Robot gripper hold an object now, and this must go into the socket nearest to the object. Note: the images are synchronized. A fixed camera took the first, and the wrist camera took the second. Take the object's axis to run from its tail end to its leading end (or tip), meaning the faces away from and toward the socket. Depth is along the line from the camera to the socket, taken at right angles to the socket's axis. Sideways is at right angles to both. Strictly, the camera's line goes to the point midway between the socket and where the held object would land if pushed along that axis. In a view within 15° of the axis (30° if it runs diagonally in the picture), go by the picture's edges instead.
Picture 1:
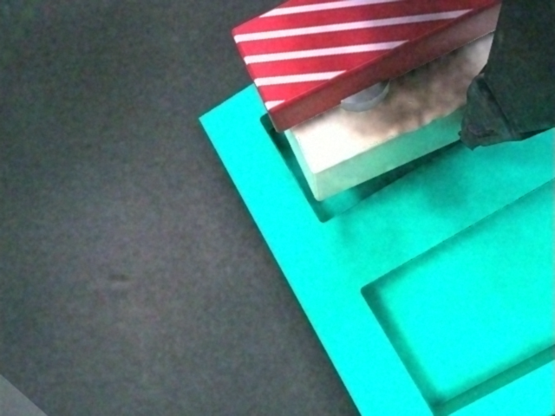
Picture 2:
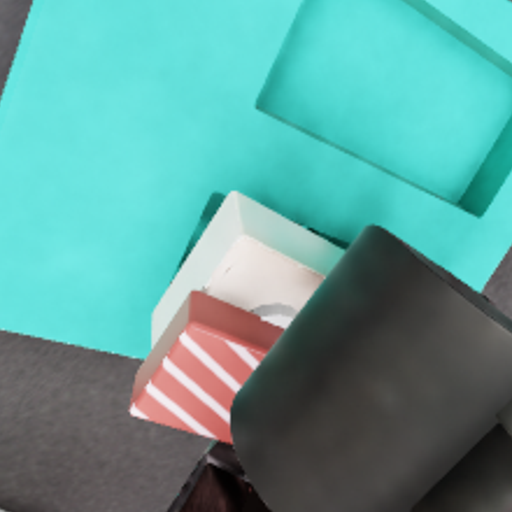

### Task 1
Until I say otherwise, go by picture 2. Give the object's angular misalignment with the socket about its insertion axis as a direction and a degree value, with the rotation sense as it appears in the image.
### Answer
clockwise 6 deg
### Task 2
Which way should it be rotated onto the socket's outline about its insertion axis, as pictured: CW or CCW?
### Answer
CCW
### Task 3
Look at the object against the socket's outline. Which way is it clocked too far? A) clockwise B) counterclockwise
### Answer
A
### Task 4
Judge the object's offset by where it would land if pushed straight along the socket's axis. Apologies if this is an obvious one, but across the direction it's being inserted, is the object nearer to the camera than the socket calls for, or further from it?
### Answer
nearer
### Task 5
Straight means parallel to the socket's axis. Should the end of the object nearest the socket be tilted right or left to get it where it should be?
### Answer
left
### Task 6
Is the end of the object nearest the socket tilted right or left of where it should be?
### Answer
right
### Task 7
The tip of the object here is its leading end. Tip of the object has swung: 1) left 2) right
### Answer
2
